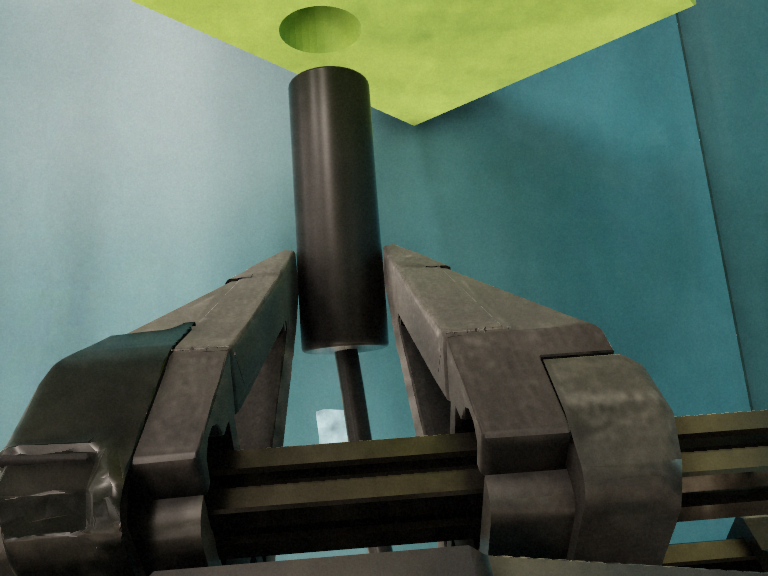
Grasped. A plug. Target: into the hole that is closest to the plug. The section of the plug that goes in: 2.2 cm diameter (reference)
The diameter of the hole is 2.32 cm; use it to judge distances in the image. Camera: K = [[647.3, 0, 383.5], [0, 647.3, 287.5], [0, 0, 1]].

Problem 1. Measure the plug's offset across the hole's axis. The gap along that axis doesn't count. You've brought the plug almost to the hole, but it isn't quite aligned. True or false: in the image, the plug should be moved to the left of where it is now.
True
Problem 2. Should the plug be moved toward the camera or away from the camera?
away from the camera
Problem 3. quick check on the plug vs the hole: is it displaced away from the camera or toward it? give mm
toward the camera, 3.3 mm
